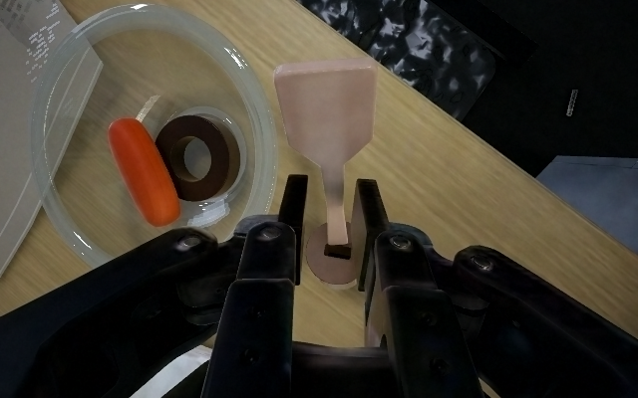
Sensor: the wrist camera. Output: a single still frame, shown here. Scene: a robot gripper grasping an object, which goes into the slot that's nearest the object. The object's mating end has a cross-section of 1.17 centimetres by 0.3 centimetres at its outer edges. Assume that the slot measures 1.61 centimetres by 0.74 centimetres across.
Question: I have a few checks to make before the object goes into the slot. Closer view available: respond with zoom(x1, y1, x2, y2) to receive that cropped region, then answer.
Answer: zoom(300, 200, 400, 300)
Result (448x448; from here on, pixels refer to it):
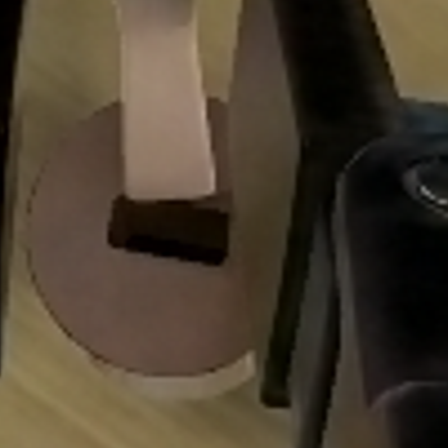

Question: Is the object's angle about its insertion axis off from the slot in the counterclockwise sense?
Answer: Yes.

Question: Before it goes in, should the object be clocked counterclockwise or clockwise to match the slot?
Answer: clockwise

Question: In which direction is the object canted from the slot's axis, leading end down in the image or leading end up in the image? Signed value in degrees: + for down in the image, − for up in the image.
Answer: +3

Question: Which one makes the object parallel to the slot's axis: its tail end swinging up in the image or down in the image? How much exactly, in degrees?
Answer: 3 deg down

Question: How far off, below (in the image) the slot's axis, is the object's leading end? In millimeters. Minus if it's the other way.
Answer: -4.5

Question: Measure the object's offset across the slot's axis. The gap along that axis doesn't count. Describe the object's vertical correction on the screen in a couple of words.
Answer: Move it down

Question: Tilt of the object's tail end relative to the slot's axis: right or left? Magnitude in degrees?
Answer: 1 deg right

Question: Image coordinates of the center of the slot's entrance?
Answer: (169, 229)

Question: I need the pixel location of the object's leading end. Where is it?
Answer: (170, 189)

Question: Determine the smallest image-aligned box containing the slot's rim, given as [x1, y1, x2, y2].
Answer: [104, 193, 233, 267]

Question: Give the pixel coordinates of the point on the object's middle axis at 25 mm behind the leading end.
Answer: (166, 137)

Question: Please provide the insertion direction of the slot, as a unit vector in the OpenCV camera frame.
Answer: [0.08, 0.31, 0.95]

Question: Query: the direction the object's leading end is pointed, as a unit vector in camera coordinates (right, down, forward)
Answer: [0.07, 0.36, 0.93]

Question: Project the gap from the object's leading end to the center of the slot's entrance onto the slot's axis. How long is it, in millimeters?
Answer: Unclear from nearly end-on: roughly 0 to 18 mm. A side view would help.

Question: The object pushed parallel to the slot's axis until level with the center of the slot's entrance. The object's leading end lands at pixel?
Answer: (171, 196)
